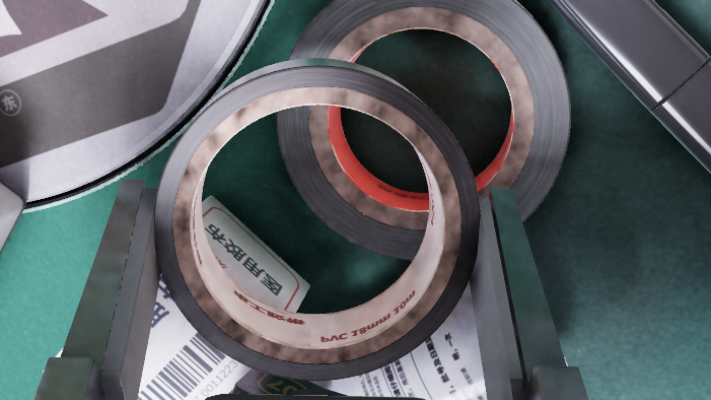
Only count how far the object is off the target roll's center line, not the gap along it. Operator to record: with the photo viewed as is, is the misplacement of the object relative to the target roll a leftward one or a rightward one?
Leftward
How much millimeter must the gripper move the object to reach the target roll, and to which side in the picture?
19 mm to the right
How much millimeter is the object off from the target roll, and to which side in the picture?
19 mm to the left
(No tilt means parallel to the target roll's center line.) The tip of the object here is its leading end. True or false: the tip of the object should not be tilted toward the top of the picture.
False
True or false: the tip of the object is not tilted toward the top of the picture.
True
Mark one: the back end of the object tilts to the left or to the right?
right
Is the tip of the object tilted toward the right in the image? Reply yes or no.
no
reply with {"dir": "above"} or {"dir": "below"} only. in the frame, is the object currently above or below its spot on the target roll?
{"dir": "below"}
